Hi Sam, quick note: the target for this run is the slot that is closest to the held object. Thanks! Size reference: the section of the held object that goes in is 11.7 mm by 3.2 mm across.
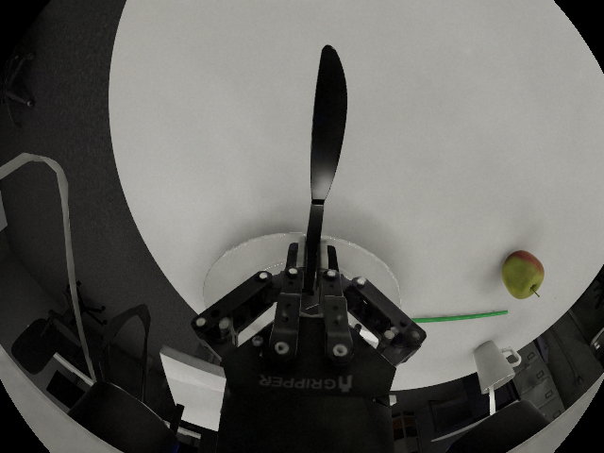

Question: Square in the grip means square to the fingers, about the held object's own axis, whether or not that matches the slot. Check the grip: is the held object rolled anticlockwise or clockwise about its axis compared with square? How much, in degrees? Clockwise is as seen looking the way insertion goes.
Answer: Hard to tell from this view: somewhere between 2° clockwise and 27° anticlockwise. I'd look again from closer, or from another side.

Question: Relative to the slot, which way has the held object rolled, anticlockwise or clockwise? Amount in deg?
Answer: Unclear from this view: probably between 23° clockwise and 5° anticlockwise. I'd look again from closer, or from another side.

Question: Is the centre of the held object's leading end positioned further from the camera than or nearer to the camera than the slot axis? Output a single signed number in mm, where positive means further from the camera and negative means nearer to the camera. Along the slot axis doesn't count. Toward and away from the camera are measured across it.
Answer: -0.6

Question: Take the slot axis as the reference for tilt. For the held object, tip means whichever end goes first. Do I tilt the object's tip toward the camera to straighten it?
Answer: Yes.

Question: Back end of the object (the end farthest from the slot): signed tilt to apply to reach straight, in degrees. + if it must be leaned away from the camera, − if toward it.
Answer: 14°
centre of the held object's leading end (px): (306, 291)
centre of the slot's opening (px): (306, 292)
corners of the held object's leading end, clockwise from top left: (300, 289), (311, 290), (311, 292), (300, 292)
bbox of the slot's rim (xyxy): [297, 289, 314, 295]
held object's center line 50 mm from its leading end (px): (310, 261)
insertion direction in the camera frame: [-0.10, 0.86, 0.50]
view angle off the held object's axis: 30°
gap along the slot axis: 2.1 mm
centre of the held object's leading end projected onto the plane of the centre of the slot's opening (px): (305, 292)
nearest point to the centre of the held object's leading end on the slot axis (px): (306, 291)
